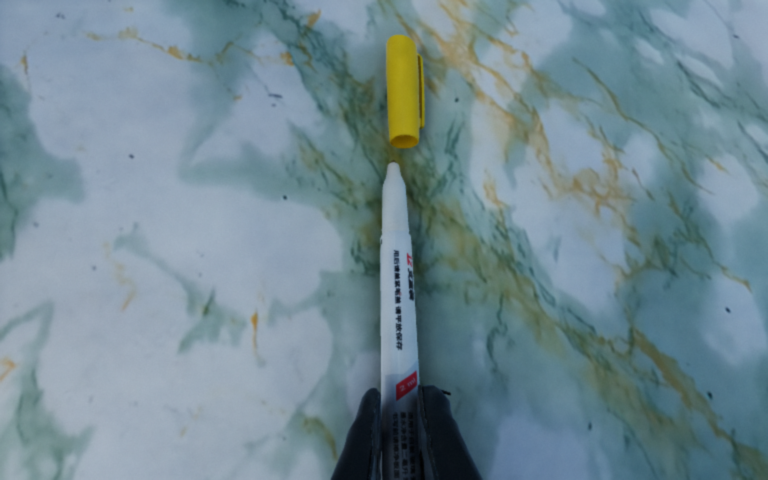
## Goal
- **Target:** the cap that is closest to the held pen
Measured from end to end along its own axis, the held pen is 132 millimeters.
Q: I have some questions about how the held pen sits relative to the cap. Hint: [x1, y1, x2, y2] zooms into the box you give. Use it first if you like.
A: [330, 100, 480, 250]
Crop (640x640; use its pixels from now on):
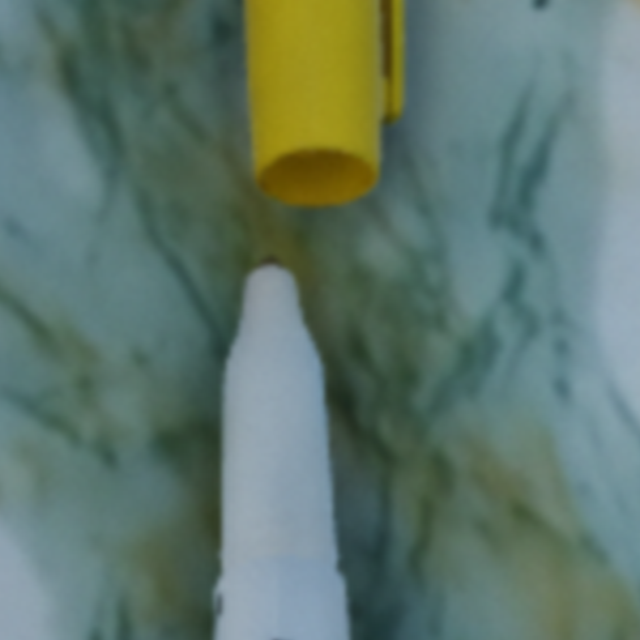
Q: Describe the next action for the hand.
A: Tilt the held pen's back end 15° to the far side, pivoting on its leading end. Shift the held pen 4.3 mm right and 3.7 mm to the near side. Then guide it straight in.
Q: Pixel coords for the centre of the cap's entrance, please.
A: (317, 178)
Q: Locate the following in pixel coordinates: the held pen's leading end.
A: (269, 258)
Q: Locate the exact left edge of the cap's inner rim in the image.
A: (262, 180)
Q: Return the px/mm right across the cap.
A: 11.8
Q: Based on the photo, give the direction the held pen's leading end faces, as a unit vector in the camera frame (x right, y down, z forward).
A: [-0.01, -0.87, 0.49]
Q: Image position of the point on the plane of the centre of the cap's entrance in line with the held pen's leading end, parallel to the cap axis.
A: (268, 201)
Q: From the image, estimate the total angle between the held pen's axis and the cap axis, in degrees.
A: 15°
